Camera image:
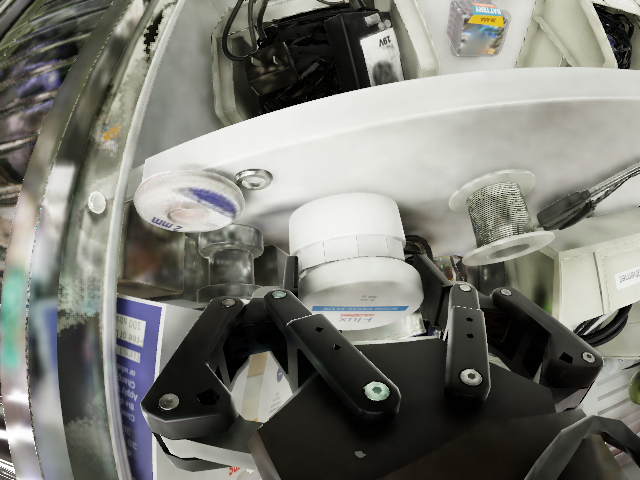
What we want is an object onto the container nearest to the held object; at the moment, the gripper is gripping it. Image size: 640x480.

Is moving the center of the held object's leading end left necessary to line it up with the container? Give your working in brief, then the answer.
Leading end at x=358, y=288, container at x=351, y=271
Gap along the axis ≈ 9.0 mm
Pushed straight on, it lands at x=356, y=271
Its miss has a component of 5.2 px right
Scale that way ≈ 1.93 px/mm
Offset = 5.2 / 1.93 = 2.7 mm
Final answer: yes

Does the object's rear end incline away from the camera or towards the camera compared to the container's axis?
towards

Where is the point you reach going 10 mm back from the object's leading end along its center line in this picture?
x=360, y=305

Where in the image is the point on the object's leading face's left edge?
x=297, y=294

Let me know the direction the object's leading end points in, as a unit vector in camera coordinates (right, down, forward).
[-0.04, -0.82, 0.57]

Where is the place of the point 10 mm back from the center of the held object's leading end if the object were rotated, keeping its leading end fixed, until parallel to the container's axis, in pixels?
x=361, y=307

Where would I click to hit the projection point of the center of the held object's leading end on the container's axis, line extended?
x=353, y=288

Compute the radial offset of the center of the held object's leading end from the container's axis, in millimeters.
2.7 mm
